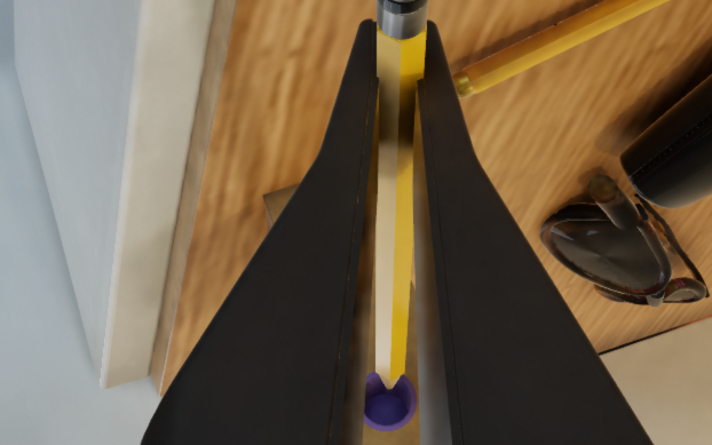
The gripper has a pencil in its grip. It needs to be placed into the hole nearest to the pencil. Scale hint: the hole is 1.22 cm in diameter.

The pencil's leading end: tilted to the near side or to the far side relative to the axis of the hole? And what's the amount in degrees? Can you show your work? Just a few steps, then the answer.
If it were straight, the pencil would be seen about 19° from end-on
It's seen about 17° from end-on
Its back end leans 19 - 17 = 2° to the near side, so its leading end points to the far side
So: 2 deg to the far side
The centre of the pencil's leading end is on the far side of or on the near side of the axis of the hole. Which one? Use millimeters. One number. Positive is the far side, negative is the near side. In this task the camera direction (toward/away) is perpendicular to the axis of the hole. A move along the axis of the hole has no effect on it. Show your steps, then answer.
Leading end at [389, 384], hole at [385, 399]
Gap along the axis ≈ 3.9 mm
Pushed straight in, it lands at [389, 390]
Its miss has a component of 9.7 px to the far side
Scale that way ≈ 4.13 px/mm
Offset = 9.7 / 4.13 = 2.3 mm
So: 2.3
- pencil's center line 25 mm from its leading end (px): [390, 349]
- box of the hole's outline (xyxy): [360, 374, 411, 425]
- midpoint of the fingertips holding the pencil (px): [401, 48]
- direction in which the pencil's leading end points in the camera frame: [0.01, 0.58, 0.81]
